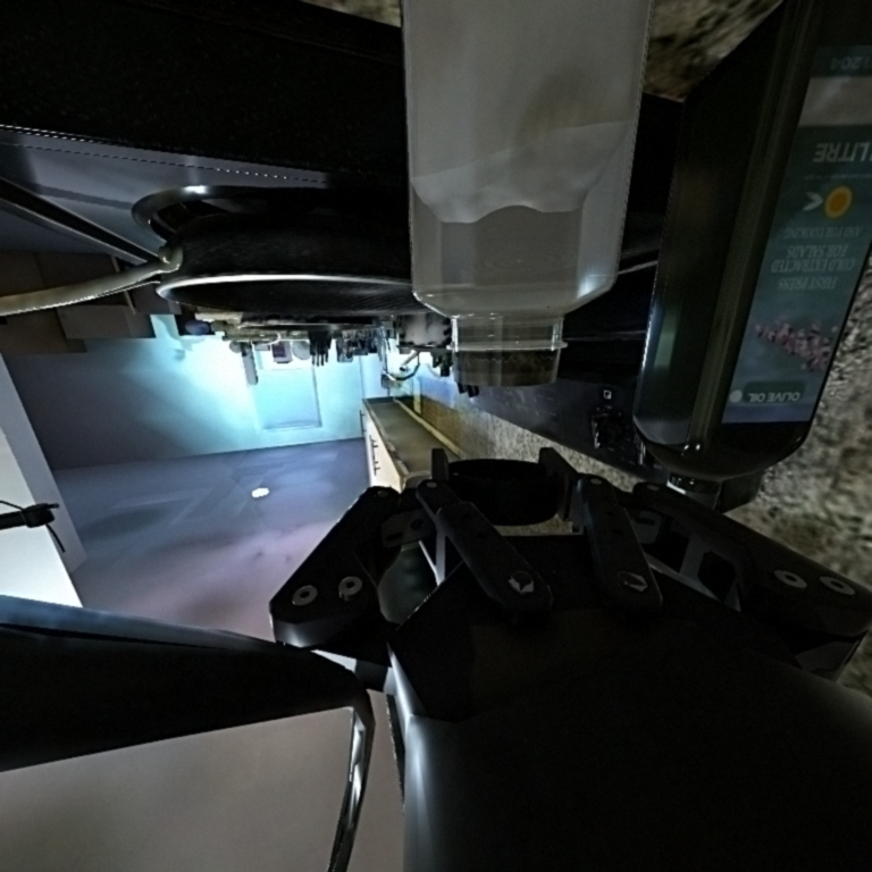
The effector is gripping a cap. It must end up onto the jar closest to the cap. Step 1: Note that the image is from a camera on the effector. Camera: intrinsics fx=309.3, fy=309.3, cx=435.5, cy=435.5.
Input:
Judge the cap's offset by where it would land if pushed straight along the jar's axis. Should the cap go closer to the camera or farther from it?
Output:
Farther
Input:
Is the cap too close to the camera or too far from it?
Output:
Too close
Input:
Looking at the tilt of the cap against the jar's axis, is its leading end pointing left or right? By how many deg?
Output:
left, 1 degree
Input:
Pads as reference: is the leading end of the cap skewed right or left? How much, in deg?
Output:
0 degrees
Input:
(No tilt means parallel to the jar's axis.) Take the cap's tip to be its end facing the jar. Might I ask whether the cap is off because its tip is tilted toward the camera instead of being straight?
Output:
No
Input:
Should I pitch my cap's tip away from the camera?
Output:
No.
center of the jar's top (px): (503, 380)
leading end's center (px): (498, 467)
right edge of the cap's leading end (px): (557, 470)
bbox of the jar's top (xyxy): [454, 374, 555, 387]
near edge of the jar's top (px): (503, 387)
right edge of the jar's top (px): (555, 380)
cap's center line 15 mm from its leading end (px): (497, 497)
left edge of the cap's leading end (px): (443, 465)
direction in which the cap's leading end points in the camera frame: [0.00, -1.00, -0.09]
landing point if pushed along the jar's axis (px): (501, 384)
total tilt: 12 degrees
